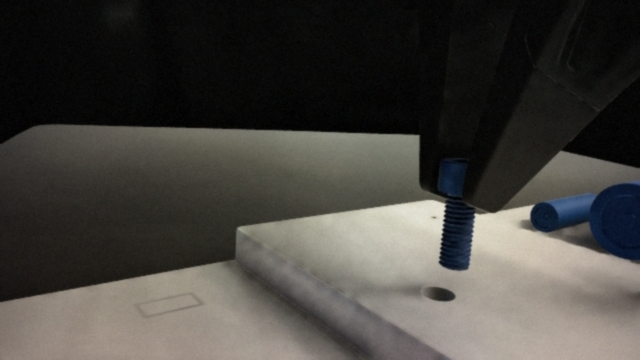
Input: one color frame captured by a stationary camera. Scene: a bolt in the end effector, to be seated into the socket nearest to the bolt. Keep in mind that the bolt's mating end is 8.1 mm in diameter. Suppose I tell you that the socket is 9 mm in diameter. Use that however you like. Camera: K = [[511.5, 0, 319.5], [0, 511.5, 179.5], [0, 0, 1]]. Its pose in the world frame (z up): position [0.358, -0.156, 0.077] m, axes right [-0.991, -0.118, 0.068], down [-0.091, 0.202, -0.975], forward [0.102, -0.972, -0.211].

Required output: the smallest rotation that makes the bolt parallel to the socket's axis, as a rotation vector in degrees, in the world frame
[-1, -1, 0]
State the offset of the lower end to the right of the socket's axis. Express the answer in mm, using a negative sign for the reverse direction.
3.1
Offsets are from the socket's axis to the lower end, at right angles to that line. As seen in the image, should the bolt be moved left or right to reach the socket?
Left
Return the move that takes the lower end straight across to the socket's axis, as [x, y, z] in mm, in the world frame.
[3.5, 1.6, 0.0]
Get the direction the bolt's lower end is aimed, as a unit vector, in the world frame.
[-0.01, 0.02, -1.00]
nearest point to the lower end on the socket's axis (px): [441, 266]
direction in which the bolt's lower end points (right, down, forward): [-0.05, 0.98, 0.19]
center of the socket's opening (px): [438, 293]
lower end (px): [453, 265]
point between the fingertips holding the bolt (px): [461, 203]
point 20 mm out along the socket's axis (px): [446, 222]
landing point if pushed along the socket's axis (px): [450, 292]
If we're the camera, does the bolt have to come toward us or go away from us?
toward us
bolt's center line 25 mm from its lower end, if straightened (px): [465, 175]
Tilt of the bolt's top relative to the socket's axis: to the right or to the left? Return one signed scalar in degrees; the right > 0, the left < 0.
-1
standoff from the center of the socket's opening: 7.8 mm
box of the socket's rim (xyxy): [421, 286, 455, 300]
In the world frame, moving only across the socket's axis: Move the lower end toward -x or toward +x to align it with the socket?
+x
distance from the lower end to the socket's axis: 3.8 mm
